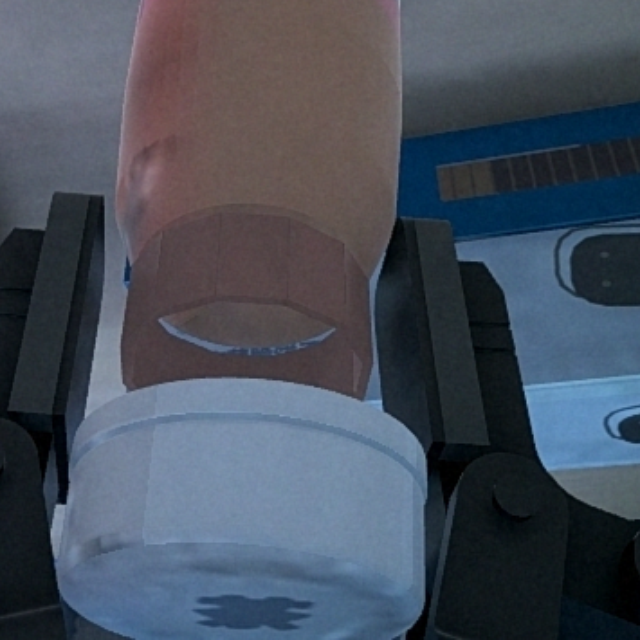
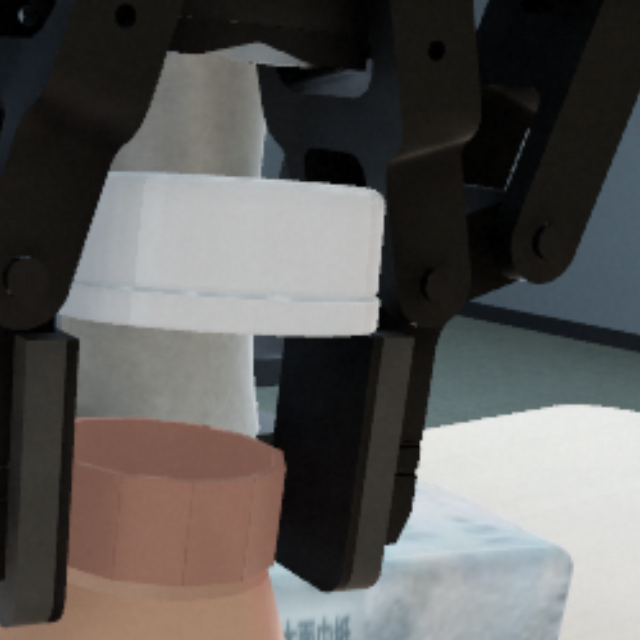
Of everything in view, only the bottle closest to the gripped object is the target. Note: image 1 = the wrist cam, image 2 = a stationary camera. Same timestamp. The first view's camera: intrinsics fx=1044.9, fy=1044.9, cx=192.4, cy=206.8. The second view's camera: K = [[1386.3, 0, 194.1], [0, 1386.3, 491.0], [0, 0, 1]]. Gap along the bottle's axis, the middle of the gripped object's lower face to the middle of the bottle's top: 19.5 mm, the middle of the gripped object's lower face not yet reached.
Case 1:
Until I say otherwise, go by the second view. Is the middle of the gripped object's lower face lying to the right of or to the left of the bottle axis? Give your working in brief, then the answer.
Leading end at [215, 320], bottle at [161, 445]
Gap along the axis ≈ 19.5 mm
Pushed straight on, it lands at [201, 467]
Its miss has a component of 41.5 px to the right
Scale that way ≈ 7.43 px/mm
Offset = 41.5 / 7.43 = 5.6 mm
=> right
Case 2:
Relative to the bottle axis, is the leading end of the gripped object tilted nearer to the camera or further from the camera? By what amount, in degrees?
nearer, 5 degrees
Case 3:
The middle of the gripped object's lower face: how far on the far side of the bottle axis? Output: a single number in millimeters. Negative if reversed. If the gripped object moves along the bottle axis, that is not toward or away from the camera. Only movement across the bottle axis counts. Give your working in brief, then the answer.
The second view: leading end at [215, 320], bottle at [161, 445]
The first view: leading end at [247, 460], bottle at [244, 374]
Let g be the gap along the axis, d the offset away from the second view's camera, and s the offset to the right in the second view
s ≈ 5.6 mm
In the second view it looks 16.4 mm out along the axis: 0.97 g + 0.25 d = 16.4
In the first view it looks 0.7 mm across the axis (right is positive): -0.54 d - 0.84 s = 0.7
Solving: g = 19.5 mm, d = -10.0 mm
=> -10.0
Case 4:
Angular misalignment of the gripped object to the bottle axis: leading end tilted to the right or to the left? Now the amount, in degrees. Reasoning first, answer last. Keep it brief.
Leading end at [215, 320]
10 mm back along its center line: [220, 241]
If it were straight, that would be at [223, 241]
The difference has a component of 2.7 px to the left
At about 7.96 px/mm, that's 2.7 / 7.96 = 0.3 mm
Its tail end leans asin(0.3 / 10) = 2° that way, so its leading end points to the right
=> right, 2 degrees
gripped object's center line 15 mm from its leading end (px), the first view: [241, 590]
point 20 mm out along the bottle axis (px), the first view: [240, 509]
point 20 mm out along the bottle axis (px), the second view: [174, 301]
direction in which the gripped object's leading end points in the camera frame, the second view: [-0.06, 0.98, 0.19]
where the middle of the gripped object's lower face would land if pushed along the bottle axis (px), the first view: [250, 325]
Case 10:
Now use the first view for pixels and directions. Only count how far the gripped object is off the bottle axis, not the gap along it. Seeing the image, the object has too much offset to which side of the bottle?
The right
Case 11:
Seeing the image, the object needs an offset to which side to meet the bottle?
The left
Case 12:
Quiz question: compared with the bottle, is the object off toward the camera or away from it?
Toward it
